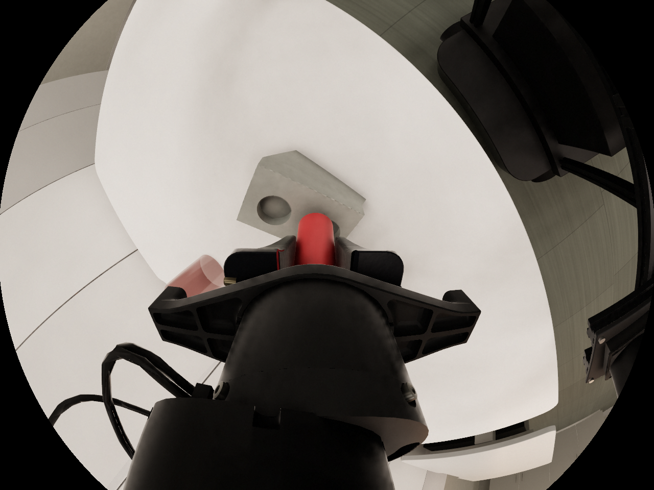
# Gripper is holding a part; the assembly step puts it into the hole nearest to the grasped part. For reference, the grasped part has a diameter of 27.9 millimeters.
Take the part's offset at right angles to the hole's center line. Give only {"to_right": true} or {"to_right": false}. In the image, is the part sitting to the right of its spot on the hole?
{"to_right": false}
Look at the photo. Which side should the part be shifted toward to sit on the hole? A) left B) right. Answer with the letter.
B
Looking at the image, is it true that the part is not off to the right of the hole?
Yes
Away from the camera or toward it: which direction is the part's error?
Toward the camera.
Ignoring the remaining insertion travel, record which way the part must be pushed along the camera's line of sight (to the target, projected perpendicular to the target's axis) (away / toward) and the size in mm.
Away, 12.1 mm
